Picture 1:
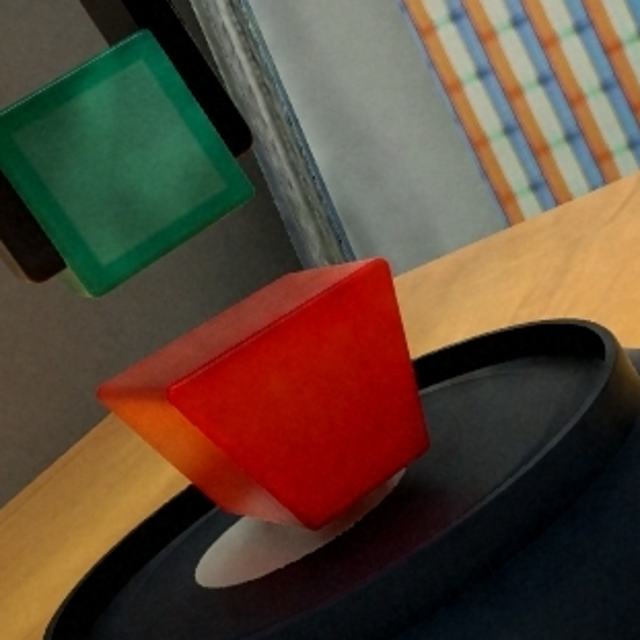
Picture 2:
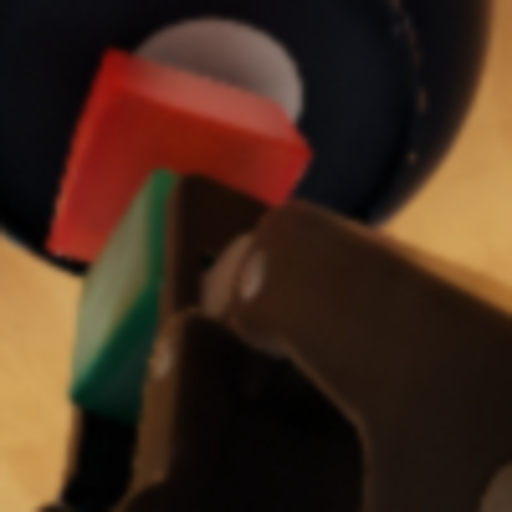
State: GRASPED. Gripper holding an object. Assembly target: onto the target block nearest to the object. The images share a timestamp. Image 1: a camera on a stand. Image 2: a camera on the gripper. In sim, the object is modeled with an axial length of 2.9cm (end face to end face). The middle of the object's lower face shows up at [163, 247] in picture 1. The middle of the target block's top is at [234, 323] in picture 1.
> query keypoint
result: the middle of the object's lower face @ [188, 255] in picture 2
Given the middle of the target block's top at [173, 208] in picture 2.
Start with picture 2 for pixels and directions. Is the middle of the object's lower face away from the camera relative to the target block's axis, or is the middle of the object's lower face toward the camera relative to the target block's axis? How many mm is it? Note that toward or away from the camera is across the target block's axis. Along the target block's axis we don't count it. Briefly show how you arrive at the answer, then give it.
Picture 2: leading end at [188, 255], target block at [173, 208]
Picture 1: leading end at [163, 247], target block at [234, 323]
Let g be the gap along the axis, d the offset away from picture 2's camera, and s the offset to the right in picture 2
s ≈ 2.8 mm
In picture 2 it looks 8.0 mm out along the axis: 0.64 g + 0.77 d - 0.01 s = 8.0
In picture 1 it looks 15.6 mm out along the axis: 0.99 g + 0.09 d + 0.11 s = 15.6
Solving: g = 15.7 mm, d = -2.6 mm
Answer: Toward, 2.6 mm
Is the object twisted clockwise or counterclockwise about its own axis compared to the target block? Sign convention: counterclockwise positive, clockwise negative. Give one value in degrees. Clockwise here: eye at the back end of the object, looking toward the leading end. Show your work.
Across its leading end, its midline runs from [115, 224] to [257, 284]
Matched to the target block, that would run from [110, 233] to [262, 275]
So it's rolled about 9° clockwise
Answer: -9
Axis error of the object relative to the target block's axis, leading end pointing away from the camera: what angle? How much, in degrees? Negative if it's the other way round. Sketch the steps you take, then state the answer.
If it were straight, the object would be seen about 42° from end-on
It's seen about 38° from end-on
Its back end leans 42 - 38 = 4° toward the camera, so its leading end points away from the camera
Answer: +4
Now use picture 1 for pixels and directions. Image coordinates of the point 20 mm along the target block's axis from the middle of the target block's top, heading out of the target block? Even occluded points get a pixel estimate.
[171, 212]
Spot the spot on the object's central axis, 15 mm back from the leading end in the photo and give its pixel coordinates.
[107, 166]
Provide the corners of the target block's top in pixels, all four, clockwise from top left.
[90, 389], [289, 271], [386, 253], [164, 390]
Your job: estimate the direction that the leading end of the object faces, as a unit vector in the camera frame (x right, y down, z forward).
[0.50, 0.83, 0.25]
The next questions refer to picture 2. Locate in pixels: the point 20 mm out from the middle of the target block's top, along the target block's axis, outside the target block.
[170, 283]
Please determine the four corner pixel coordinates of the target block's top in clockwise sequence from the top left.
[107, 91], [314, 156], [230, 304], [45, 252]
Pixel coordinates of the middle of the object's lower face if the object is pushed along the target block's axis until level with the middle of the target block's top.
[189, 198]
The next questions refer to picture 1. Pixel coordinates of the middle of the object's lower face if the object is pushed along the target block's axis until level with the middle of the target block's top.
[213, 334]
